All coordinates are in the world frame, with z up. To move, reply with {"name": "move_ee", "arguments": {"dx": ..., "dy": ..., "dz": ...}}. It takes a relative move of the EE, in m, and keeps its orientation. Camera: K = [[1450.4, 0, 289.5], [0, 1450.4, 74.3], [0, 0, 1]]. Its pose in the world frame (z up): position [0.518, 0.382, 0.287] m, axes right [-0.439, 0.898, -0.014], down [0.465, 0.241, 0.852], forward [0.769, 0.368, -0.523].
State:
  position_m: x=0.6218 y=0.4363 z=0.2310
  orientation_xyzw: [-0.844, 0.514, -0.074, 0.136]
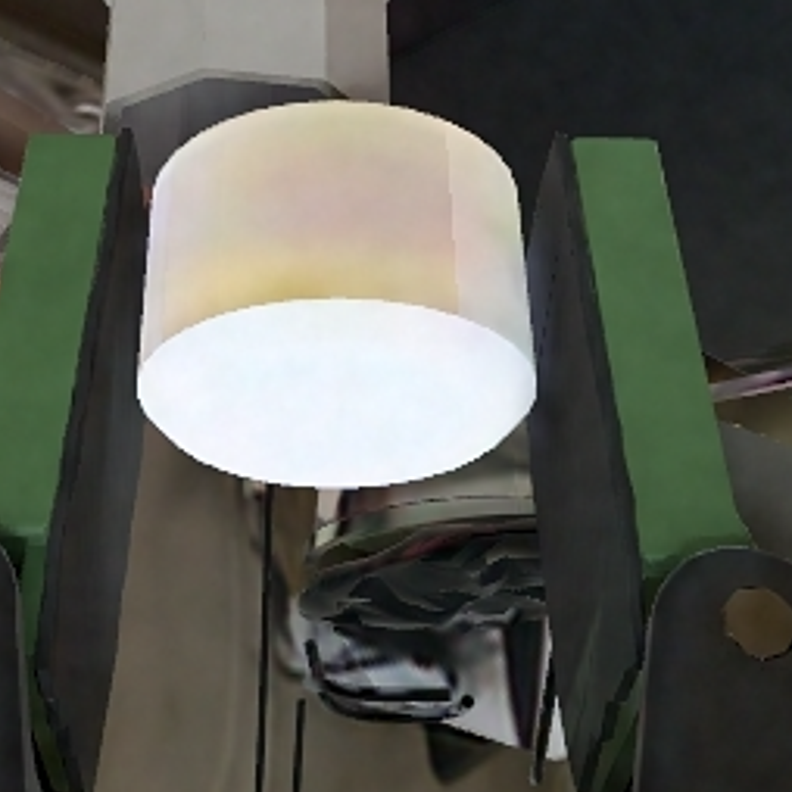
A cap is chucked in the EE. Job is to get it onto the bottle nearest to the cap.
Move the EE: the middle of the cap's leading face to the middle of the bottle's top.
{"name": "move_ee", "arguments": {"dx": 0.0027, "dy": -0.0083, "dz": -0.0058}}

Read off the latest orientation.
[-0.844, 0.514, -0.074, 0.136]

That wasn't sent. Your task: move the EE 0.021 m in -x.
{"name": "move_ee", "arguments": {"dx": -0.0210, "dy": 0.0000, "dz": 0.0000}}
